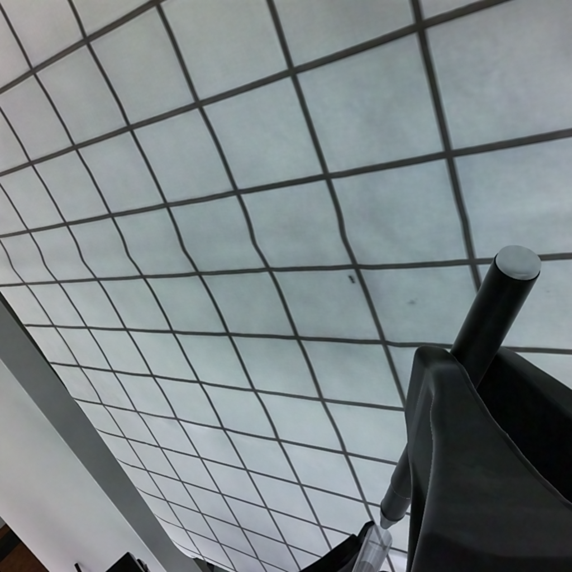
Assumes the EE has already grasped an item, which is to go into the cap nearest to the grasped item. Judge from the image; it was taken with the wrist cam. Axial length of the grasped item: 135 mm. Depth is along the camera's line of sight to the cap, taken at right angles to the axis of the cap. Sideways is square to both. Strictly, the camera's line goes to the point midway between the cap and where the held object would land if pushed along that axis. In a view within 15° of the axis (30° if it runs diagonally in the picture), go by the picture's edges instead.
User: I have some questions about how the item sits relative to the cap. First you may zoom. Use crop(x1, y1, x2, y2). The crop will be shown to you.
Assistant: crop(330, 462, 440, 572)
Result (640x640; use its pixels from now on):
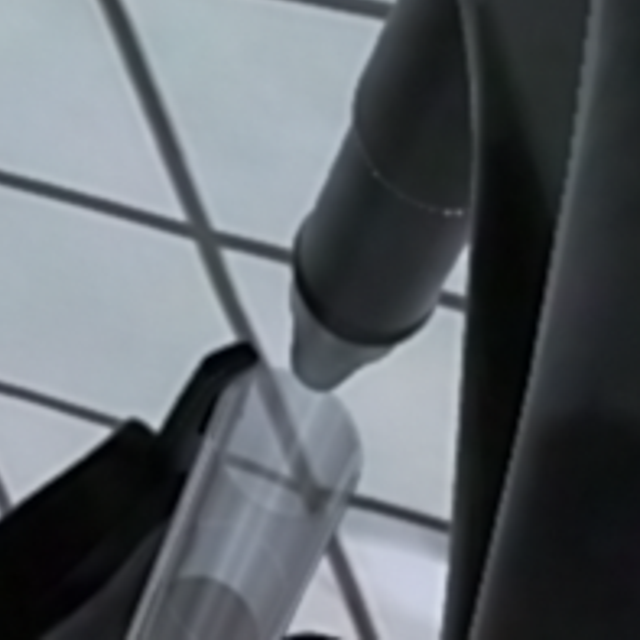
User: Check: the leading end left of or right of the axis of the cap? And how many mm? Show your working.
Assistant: Leading end at [317, 363], cap at [287, 443]
Gap along the axis ≈ 11.6 mm
Pushed straight in, it lands at [282, 444]
Its miss has a component of 3.4 px left
Scale that way ≈ 16.54 px/mm
Offset = 3.4 / 16.54 = 0.2 mm
So: Left, 0.2 mm
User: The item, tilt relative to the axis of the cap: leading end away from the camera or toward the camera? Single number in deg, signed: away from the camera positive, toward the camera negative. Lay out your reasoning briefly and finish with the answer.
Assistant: Leading end at [317, 363]
30 mm back along its center line: [413, 174]
If it were straight, that would be at [422, 121]
The difference has a component of 49.6 px toward the camera
At about 15.9 px/mm, that's 49.6 / 15.9 = 3.1 mm
Its tail end leans asin(3.1 / 30) = 6° that way, so its leading end points away from the camera
So: +6
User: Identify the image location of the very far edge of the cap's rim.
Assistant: [313, 382]
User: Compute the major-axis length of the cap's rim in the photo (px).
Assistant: 152 px
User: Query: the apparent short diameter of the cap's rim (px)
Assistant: 128 px
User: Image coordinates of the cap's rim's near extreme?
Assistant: [260, 505]
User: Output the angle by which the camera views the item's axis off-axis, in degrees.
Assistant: 22°
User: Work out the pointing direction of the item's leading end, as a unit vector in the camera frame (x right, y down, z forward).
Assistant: [-0.04, 0.68, 0.73]
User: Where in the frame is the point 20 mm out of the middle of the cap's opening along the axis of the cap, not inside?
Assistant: [349, 299]
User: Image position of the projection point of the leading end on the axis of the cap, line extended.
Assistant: [322, 362]
